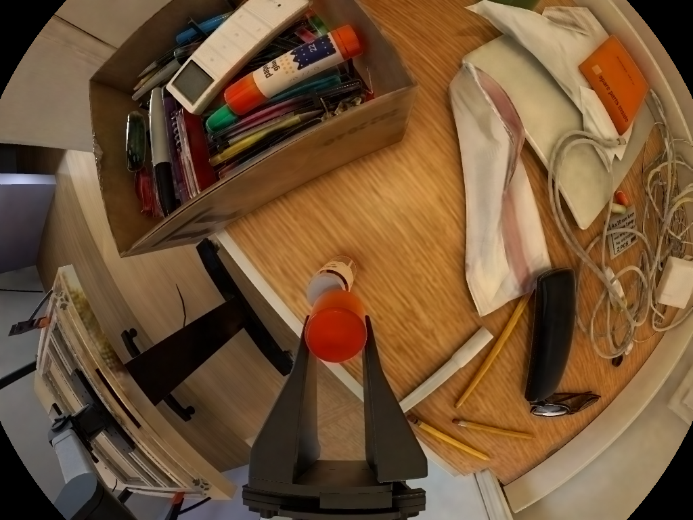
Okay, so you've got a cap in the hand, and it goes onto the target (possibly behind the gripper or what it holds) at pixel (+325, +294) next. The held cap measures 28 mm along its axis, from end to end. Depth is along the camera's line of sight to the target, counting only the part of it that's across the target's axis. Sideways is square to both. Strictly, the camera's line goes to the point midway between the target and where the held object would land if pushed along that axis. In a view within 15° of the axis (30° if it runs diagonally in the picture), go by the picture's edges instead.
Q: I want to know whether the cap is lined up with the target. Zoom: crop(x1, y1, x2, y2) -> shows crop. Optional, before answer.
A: crop(280, 260, 410, 390)
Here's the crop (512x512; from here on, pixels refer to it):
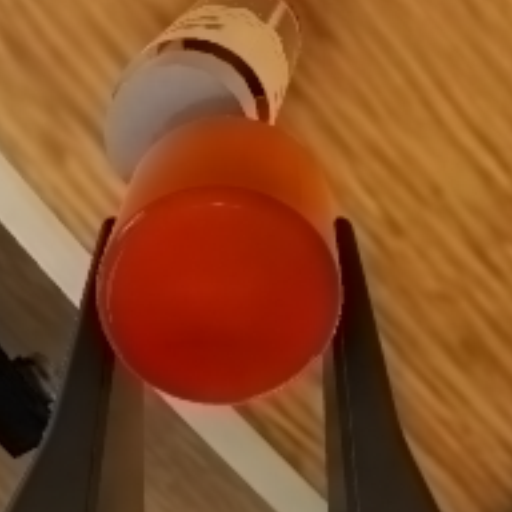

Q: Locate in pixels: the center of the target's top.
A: (176, 137)

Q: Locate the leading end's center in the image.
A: (228, 213)

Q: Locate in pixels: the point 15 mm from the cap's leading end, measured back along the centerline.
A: (225, 259)

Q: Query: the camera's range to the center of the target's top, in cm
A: 15.3 cm

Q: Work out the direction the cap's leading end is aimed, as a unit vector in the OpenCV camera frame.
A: [-0.01, -0.17, 0.99]

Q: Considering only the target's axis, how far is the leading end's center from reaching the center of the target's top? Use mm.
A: 17.6 mm

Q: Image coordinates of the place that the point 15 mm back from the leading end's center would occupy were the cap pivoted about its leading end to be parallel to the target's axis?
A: (213, 258)

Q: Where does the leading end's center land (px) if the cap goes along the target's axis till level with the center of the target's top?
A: (242, 171)

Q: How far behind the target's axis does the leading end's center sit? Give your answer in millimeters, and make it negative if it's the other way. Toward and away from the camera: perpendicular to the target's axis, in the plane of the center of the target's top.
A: 0.5

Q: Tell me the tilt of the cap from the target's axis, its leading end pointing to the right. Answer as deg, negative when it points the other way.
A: -5.3
